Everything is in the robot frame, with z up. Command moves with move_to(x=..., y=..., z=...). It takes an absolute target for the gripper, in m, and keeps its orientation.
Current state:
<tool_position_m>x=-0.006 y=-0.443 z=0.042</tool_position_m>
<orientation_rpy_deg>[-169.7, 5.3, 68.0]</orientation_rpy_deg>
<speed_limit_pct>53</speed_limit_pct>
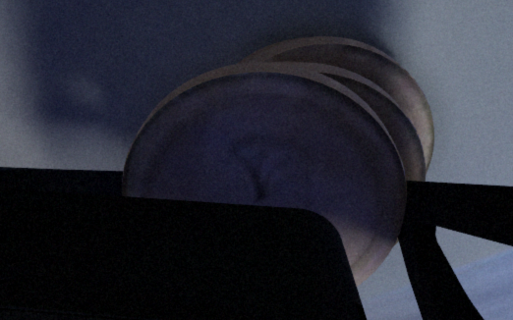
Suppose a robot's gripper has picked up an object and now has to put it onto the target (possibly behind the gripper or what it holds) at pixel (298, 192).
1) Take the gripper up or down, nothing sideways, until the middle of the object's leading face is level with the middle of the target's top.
move_to(x=-0.006, y=-0.443, z=0.038)
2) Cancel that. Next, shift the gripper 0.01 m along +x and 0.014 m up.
move_to(x=0.004, y=-0.443, z=0.056)
